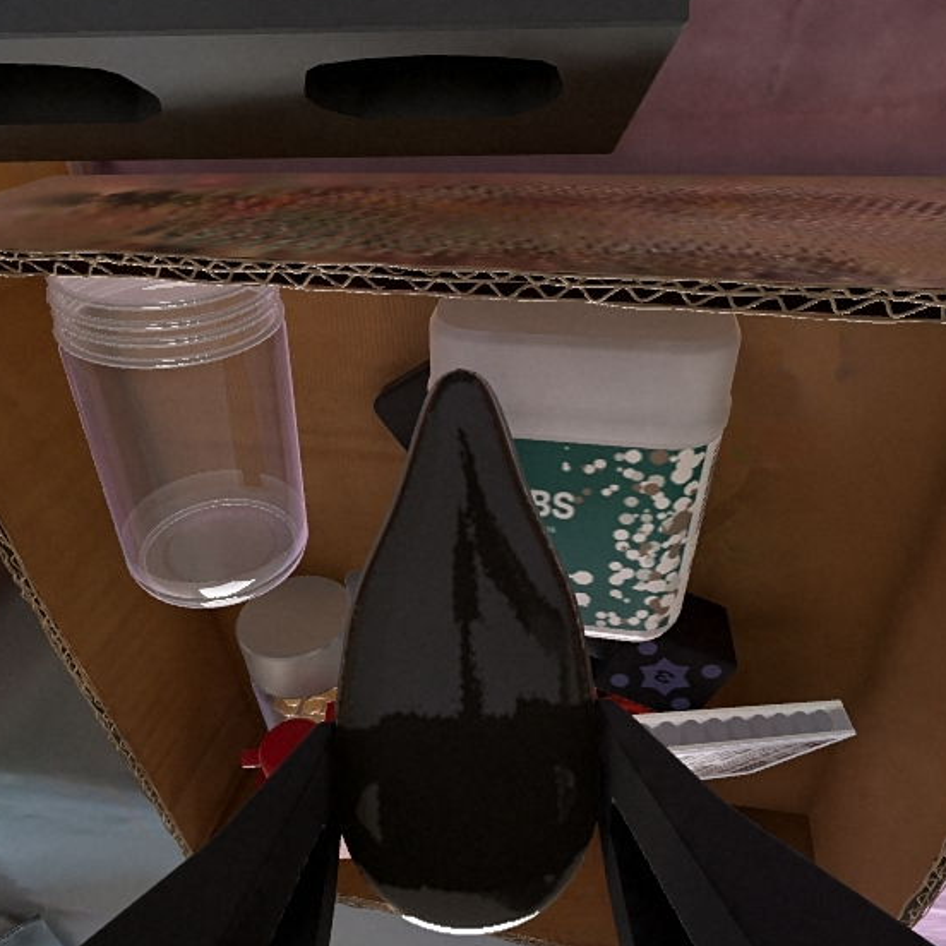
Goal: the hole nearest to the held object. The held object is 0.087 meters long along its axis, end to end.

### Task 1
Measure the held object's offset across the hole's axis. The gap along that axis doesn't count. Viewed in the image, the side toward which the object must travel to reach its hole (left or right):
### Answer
Left
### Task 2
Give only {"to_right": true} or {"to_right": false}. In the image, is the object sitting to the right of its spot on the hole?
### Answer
{"to_right": true}
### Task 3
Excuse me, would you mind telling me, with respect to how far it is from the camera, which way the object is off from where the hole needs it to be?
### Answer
Too near the camera
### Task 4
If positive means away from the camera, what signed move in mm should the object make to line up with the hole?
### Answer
+3.0 mm
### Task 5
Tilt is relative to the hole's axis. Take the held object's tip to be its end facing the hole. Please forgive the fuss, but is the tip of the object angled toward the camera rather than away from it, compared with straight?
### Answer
No
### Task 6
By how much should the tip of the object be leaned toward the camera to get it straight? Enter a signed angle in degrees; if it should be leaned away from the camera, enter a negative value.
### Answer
11.3°
